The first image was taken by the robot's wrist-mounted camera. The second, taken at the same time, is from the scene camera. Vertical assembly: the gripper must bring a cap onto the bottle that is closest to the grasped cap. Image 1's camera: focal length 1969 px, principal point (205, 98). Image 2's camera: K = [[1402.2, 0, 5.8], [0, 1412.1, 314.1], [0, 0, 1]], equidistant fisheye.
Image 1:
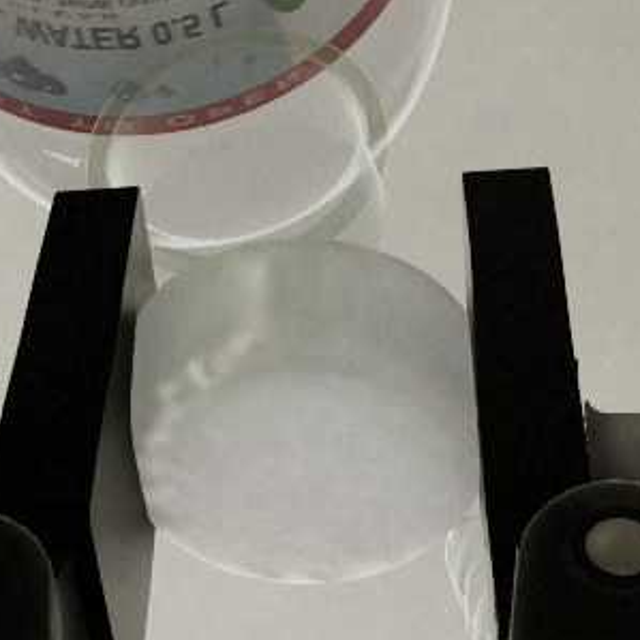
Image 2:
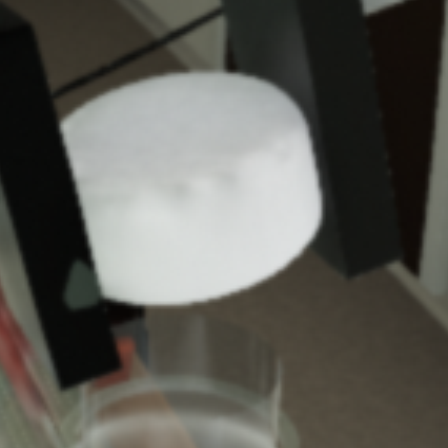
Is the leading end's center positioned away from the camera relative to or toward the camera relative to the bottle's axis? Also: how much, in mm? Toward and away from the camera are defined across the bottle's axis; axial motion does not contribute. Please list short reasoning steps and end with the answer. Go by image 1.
Image 1: leading end at (303, 365), bottle at (260, 228)
Image 2: leading end at (188, 226), bottle at (181, 364)
Let g be the gap along the axis, d the offset away from image 1's camera, and s the offset to the right in image 1
s ≈ 0.0 mm
In image 1 it looks 11.4 mm out along the axis: 0.65 g + 0.76 d = 11.4
In image 2 it looks 14.4 mm out along the axis: 0.85 g - 0.45 d + 0.27 s = 14.4
Solving: g = 17.1 mm, d = 0.4 mm
Answer: away, 0.4 mm
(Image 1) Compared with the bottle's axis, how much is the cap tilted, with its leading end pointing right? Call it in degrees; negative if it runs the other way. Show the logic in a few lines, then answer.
Leading end at (303, 365)
10 mm back along its center line: (302, 461)
If it were straight, that would be at (331, 454)
The difference has a component of 29.4 px left
At about 13.22 px/mm, that's 29.4 / 13.22 = 2.2 mm
Its back end leans asin(2.2 / 10) = 13° that way, so its leading end points right
Answer: 13
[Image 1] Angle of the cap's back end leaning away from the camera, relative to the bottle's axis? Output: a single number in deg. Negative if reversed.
0
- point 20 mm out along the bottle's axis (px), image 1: (309, 386)
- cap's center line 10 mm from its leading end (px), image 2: (171, 143)
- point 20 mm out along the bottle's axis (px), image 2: (186, 199)
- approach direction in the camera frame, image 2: [0.03, 0.87, 0.49]
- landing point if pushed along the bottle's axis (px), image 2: (183, 366)
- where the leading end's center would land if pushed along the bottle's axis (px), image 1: (262, 232)
